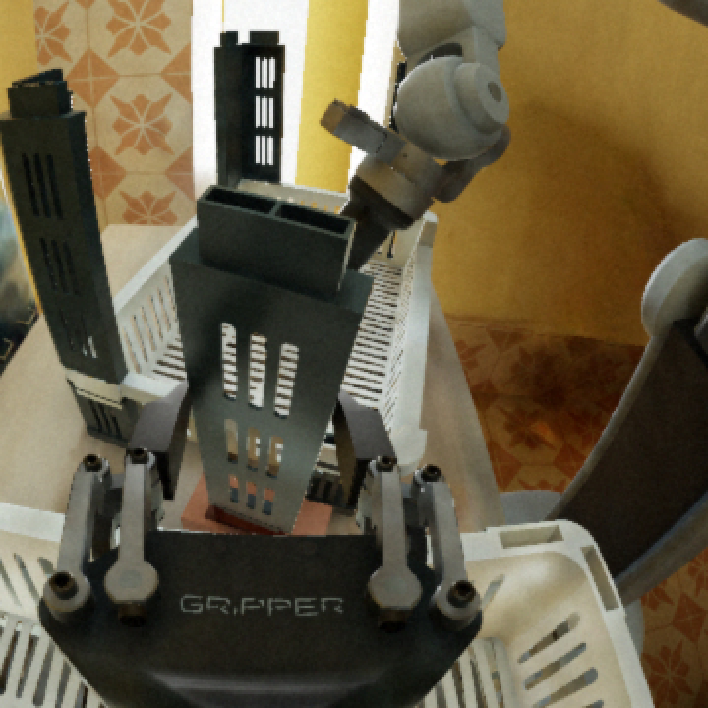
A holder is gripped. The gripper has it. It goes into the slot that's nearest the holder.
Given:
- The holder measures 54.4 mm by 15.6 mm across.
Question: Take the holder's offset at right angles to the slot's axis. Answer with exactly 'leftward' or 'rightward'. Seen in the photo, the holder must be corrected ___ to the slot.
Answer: leftward
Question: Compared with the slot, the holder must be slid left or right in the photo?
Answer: Left
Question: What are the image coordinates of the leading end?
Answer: (253, 517)
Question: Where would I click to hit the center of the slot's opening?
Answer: (246, 520)
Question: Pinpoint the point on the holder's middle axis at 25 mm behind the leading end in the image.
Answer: (254, 504)
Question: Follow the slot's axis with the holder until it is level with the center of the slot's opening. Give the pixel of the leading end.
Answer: (253, 521)
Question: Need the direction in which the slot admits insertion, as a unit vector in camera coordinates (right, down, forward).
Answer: [-0.05, 0.75, 0.66]
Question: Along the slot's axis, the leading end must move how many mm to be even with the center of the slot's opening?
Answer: Can't tell exactly from this far: roughly 0 to 22 mm. A closer look would settle it.
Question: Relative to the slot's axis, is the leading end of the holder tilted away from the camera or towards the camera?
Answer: away
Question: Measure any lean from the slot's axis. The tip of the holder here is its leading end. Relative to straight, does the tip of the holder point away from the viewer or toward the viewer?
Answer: away
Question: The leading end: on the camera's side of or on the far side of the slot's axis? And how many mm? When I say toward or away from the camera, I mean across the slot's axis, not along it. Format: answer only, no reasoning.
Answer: 0.4 mm to the camera's side
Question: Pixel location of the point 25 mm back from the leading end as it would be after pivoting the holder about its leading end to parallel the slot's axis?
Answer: (254, 498)
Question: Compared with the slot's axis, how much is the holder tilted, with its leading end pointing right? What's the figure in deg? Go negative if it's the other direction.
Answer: -1
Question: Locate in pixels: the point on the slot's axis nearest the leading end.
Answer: (246, 516)
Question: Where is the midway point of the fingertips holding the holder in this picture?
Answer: (261, 379)
